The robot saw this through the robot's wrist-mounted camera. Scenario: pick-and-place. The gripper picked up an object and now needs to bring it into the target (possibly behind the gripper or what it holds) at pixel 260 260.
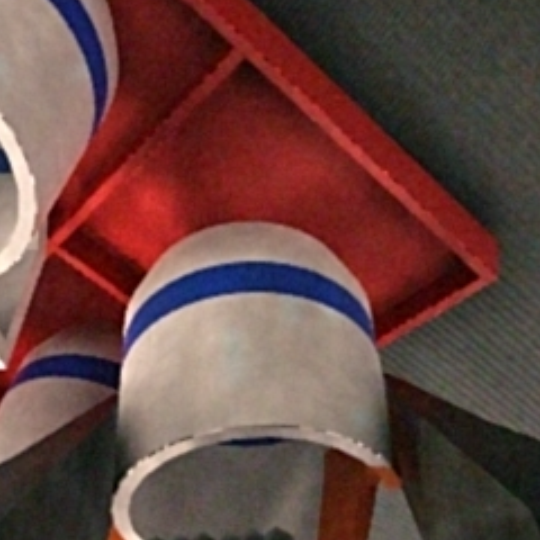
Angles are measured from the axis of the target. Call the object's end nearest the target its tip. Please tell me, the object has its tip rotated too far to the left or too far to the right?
Too far to the left.

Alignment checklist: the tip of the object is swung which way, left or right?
left

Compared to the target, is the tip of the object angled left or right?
Left.
